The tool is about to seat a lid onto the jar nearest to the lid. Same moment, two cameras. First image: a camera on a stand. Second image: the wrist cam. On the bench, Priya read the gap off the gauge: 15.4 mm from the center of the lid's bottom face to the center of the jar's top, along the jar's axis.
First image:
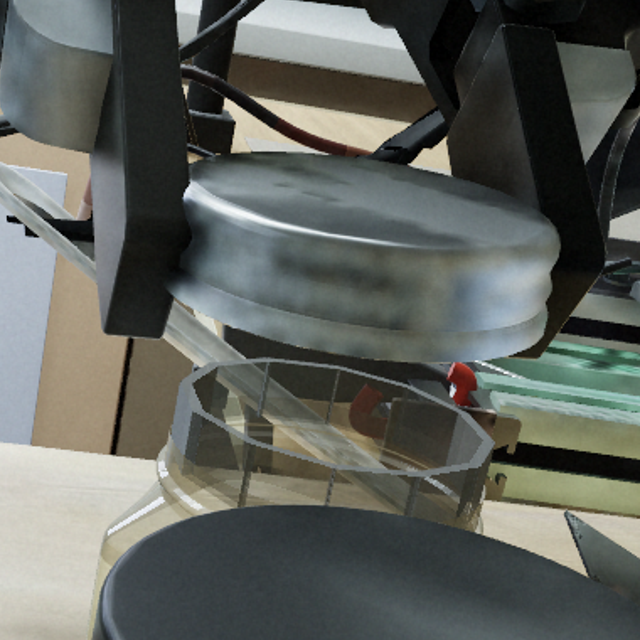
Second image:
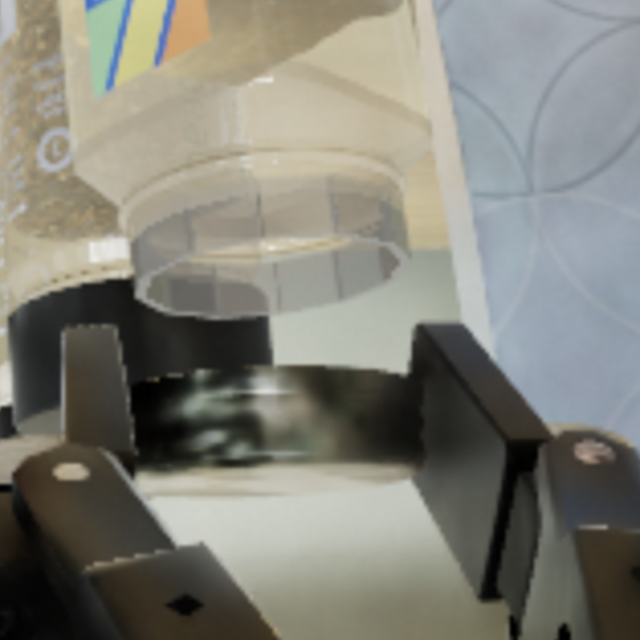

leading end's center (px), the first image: [349, 294]
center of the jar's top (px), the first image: [336, 411]
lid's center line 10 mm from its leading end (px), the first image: [364, 209]
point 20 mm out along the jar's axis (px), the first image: [370, 250]
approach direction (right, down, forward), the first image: [-0.17, 0.93, 0.34]
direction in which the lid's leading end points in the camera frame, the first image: [-0.12, 0.92, 0.38]
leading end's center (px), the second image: [262, 397]
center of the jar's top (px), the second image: [272, 280]
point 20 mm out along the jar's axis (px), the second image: [289, 424]
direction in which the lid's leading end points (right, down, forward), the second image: [-0.02, -0.98, 0.20]
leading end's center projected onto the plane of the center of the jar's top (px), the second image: [250, 288]
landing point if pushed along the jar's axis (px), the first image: [323, 419]
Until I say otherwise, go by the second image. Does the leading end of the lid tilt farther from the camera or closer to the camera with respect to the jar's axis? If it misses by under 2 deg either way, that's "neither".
neither
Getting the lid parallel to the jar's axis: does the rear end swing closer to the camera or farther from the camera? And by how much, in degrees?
closer, 1 deg
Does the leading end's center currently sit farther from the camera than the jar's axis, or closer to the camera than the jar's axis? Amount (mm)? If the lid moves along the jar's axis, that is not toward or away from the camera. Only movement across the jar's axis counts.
farther, 2.7 mm
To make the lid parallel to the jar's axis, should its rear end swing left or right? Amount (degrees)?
right, 3 deg
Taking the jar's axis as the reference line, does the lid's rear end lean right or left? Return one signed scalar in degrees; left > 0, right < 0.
3
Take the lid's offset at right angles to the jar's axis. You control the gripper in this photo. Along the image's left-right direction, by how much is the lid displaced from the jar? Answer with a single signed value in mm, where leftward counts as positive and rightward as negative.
+3.1 mm
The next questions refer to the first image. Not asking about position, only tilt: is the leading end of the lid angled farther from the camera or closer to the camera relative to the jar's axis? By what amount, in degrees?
farther, 3 deg
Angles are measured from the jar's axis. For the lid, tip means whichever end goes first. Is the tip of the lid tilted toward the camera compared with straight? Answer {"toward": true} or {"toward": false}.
{"toward": false}
